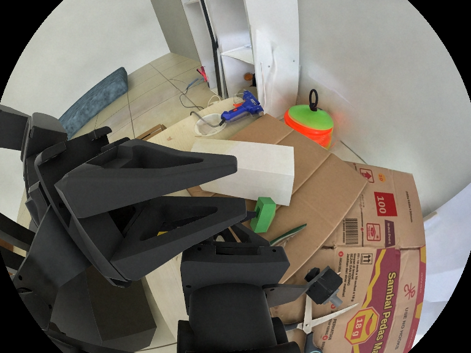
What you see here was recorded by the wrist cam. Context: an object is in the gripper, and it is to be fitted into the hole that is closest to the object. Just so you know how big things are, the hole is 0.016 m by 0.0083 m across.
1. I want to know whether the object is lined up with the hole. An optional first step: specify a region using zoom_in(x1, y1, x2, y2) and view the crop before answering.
zoom_in(200, 160, 300, 260)
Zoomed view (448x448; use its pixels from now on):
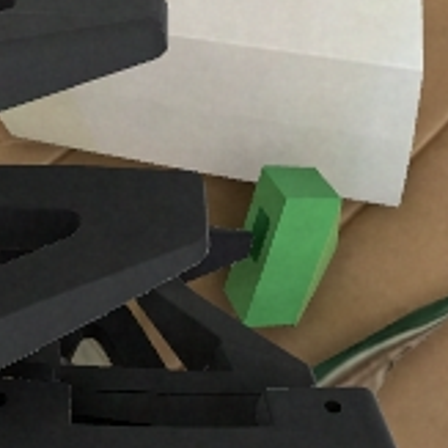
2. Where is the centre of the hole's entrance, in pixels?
(258, 235)
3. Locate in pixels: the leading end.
(250, 244)
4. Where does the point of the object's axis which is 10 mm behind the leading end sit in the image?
(219, 248)
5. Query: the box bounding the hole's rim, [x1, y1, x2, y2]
[245, 204, 271, 265]
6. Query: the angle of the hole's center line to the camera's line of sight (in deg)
63
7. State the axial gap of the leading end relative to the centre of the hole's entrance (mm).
4.7
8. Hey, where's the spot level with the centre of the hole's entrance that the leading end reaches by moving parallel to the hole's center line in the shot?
(265, 243)
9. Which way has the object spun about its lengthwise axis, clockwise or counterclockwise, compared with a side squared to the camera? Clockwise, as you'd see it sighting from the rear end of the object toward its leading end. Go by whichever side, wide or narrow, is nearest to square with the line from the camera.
clockwise
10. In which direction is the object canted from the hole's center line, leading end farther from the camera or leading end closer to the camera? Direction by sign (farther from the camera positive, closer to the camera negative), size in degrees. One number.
3
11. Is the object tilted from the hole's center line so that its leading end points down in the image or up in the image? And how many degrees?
7° up
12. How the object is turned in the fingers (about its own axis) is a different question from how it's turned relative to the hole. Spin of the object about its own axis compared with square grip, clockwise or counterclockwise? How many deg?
8° counterclockwise
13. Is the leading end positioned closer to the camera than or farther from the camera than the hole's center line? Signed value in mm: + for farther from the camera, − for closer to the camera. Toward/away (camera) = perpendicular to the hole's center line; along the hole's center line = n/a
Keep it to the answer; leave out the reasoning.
-4.3
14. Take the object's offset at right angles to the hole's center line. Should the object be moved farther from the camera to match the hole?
Yes
